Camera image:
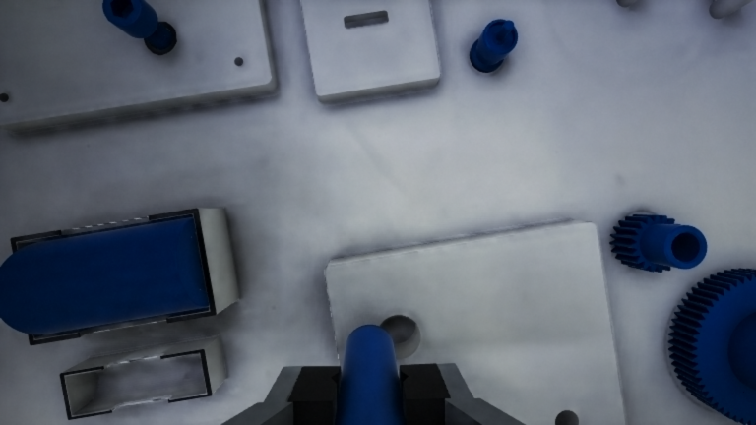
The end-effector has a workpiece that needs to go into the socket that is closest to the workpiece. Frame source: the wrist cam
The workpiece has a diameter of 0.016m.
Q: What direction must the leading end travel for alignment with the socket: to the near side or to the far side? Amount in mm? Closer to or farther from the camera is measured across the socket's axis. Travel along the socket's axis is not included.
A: far side, 3.4 mm

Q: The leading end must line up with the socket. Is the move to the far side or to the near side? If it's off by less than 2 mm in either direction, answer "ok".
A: far side

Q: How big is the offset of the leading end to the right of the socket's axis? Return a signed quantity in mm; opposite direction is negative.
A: -10.5

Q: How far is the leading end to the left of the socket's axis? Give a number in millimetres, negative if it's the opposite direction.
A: 10.5

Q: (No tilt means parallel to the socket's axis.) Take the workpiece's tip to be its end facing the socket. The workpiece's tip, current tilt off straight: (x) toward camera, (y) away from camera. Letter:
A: x
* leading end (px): (369, 346)
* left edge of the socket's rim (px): (376, 339)
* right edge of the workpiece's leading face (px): (393, 344)
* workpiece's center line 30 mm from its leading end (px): (370, 411)
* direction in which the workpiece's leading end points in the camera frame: [-0.03, -0.08, 1.00]
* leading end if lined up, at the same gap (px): (401, 353)
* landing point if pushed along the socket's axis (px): (370, 331)
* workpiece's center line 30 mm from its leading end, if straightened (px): (368, 403)
